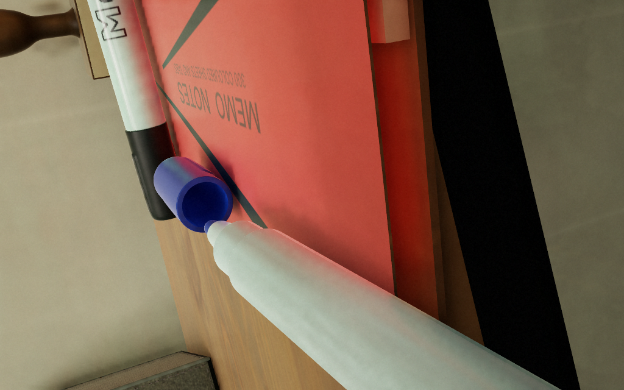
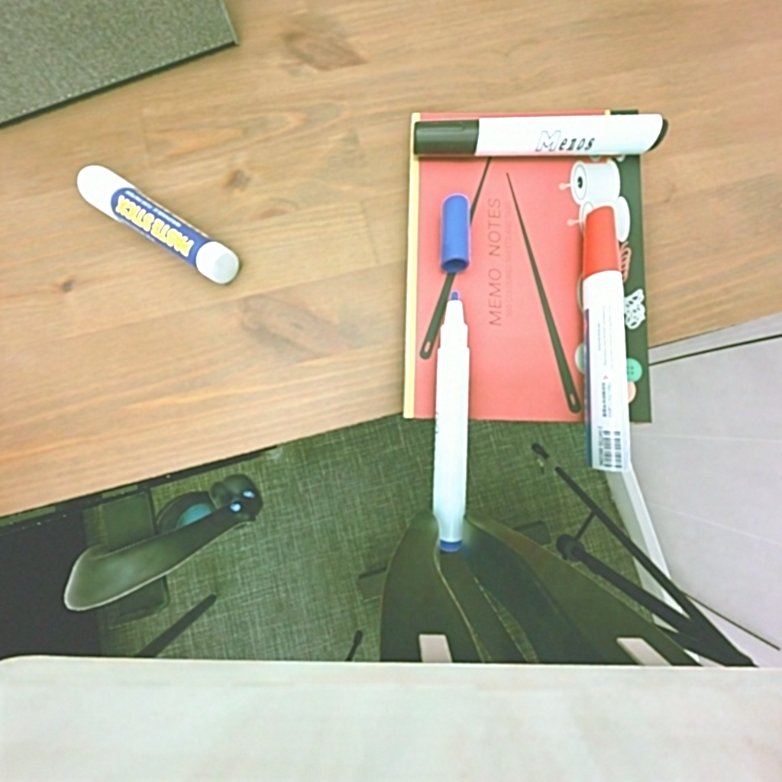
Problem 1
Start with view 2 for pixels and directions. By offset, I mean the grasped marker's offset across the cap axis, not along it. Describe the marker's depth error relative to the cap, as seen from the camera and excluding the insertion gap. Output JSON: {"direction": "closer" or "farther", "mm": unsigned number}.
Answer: {"direction": "closer", "mm": 3}

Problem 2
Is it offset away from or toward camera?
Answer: Toward

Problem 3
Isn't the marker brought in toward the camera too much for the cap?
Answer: Yes

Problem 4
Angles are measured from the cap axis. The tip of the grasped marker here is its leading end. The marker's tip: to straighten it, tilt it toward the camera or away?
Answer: Away, by 4°.

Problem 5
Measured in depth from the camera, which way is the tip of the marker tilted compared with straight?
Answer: Toward the camera
